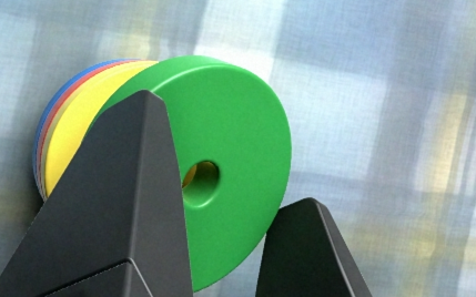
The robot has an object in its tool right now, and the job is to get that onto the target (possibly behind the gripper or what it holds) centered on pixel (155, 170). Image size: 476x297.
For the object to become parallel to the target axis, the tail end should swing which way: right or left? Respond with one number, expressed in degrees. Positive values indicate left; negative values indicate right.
18
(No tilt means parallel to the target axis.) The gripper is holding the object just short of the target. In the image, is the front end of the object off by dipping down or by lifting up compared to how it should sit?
up
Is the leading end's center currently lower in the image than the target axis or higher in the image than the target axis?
higher
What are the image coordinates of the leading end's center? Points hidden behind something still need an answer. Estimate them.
[176, 169]
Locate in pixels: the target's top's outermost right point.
[256, 164]
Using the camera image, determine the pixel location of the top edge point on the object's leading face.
[190, 54]
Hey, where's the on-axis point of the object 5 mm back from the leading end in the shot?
[192, 178]
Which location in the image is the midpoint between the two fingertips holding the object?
[212, 158]
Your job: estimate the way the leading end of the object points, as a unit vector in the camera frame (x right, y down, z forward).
[-0.59, -0.24, 0.77]
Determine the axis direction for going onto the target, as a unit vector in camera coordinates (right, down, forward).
[-0.33, -0.06, 0.94]
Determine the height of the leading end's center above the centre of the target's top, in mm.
12 mm
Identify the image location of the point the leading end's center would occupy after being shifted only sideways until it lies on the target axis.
[172, 183]
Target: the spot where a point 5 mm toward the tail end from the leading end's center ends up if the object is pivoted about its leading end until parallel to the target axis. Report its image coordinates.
[185, 174]
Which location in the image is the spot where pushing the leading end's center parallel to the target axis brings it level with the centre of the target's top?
[159, 158]
